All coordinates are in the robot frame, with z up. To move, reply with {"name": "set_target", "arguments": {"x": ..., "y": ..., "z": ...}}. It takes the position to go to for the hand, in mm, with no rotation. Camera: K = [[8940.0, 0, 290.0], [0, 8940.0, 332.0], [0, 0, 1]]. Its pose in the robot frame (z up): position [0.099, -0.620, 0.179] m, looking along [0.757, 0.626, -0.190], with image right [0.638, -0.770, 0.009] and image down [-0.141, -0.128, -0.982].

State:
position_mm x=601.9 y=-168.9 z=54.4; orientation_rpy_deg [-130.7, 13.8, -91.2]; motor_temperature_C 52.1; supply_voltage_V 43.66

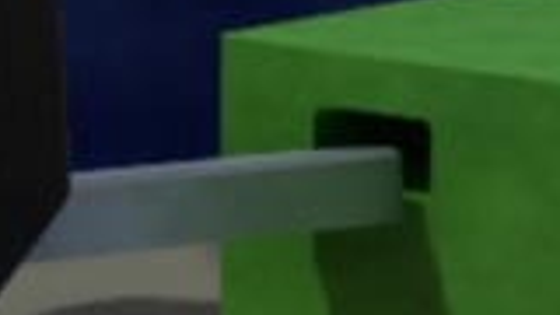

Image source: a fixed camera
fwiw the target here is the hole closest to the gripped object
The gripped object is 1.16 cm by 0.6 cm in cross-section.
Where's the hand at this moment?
x=601.9 y=-168.9 z=54.4
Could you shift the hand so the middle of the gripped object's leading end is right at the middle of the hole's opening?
{"name": "set_target", "arguments": {"x": 603.1, "y": -170.5, "z": 57.1}}
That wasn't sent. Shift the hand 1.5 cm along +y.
{"name": "set_target", "arguments": {"x": 601.9, "y": -153.9, "z": 54.4}}
